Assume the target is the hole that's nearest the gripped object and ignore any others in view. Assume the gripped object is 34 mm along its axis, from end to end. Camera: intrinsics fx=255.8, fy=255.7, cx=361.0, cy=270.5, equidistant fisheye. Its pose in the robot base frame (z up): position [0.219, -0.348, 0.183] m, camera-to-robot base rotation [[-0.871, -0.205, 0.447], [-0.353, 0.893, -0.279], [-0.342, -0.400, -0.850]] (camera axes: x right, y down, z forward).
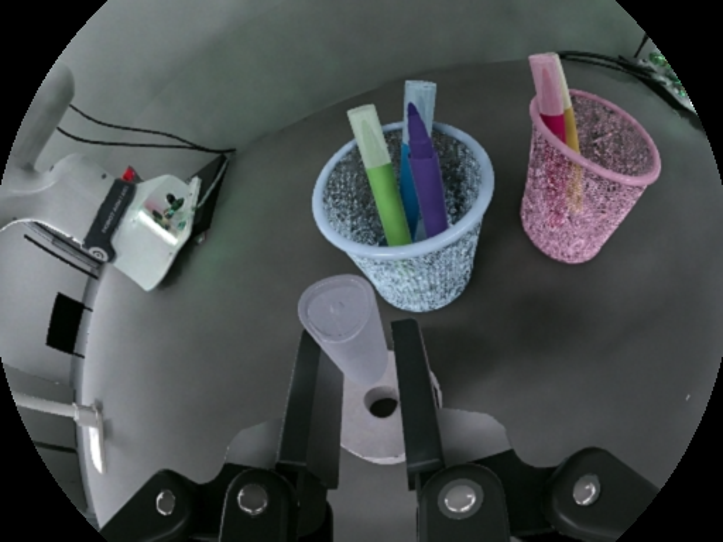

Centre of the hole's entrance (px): (381, 401)
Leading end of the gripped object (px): (364, 361)
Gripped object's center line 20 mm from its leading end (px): (350, 335)
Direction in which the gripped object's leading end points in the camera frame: [0.17, 0.62, 0.77]
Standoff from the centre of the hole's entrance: 55.8 mm
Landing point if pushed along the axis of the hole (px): (383, 409)
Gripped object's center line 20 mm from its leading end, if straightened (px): (350, 324)

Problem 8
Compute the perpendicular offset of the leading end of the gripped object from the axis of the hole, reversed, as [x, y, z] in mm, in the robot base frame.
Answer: [2.9, -3.6, -1.6]

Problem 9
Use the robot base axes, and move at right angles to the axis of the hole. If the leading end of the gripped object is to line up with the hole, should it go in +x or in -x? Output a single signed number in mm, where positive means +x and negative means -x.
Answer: 2.9

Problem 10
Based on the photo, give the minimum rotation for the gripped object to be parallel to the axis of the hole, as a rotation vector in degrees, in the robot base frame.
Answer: [7, 4, 2]

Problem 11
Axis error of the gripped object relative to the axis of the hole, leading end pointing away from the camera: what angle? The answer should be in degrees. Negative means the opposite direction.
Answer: 8

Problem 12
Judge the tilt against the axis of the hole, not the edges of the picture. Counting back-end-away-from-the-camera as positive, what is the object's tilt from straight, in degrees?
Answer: -8 degrees

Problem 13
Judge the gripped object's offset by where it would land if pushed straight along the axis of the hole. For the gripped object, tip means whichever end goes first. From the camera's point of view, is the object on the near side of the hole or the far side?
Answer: The near side.

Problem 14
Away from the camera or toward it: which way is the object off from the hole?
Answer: toward
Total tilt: 8 degrees
